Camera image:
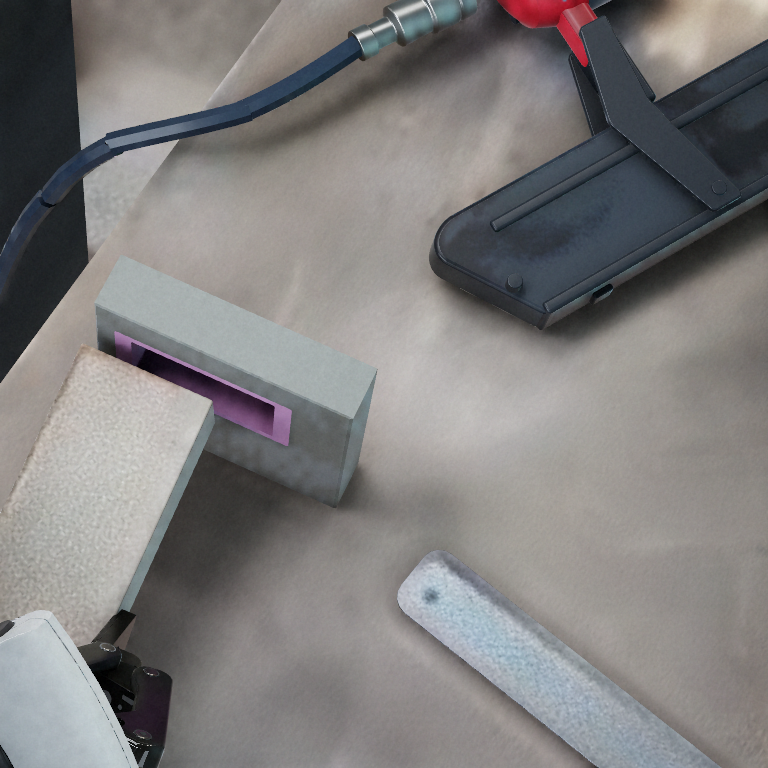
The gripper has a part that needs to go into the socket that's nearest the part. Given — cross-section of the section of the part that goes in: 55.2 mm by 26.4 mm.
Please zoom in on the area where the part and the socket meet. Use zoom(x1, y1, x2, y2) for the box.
zoom(0, 200, 460, 660)
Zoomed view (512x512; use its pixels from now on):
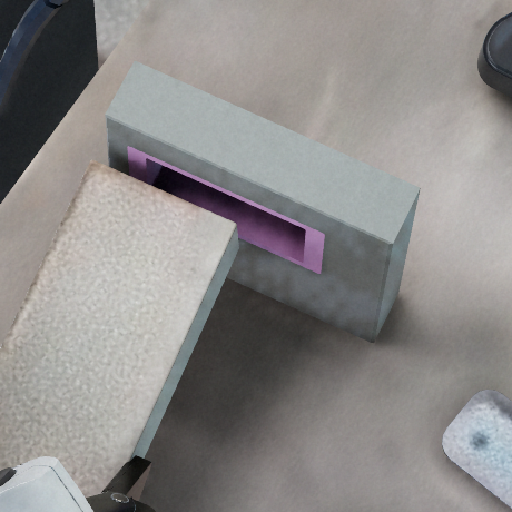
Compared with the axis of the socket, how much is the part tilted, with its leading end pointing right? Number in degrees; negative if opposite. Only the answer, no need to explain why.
-1
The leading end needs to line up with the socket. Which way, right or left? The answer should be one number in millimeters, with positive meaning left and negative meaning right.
-18.9
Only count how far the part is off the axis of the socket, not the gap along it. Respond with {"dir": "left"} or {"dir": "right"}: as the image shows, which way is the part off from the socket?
{"dir": "left"}
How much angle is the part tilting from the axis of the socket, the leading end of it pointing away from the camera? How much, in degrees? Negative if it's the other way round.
-4
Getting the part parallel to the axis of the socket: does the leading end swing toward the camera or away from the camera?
away
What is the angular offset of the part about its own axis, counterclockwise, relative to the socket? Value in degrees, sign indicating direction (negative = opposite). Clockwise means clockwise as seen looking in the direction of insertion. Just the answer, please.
0
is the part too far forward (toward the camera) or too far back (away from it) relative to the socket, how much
too far back, 5.5 mm
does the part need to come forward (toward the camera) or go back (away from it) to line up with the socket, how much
forward, 5.5 mm
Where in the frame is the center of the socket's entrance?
[225, 211]
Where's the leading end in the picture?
[166, 203]
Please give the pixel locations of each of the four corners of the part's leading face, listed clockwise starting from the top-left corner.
[91, 158], [238, 223], [240, 247], [96, 183]
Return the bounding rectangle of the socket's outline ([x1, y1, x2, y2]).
[146, 157, 306, 262]
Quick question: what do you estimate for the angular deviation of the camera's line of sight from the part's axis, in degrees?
74 deg
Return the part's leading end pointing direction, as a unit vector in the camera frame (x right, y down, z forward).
[0.41, -0.86, 0.31]
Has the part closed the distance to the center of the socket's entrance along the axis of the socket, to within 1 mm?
no
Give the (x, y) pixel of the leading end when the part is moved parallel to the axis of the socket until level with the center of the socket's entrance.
[173, 190]
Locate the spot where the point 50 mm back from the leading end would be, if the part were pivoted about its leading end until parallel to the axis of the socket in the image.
[99, 328]
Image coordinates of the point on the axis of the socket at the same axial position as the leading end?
[218, 224]
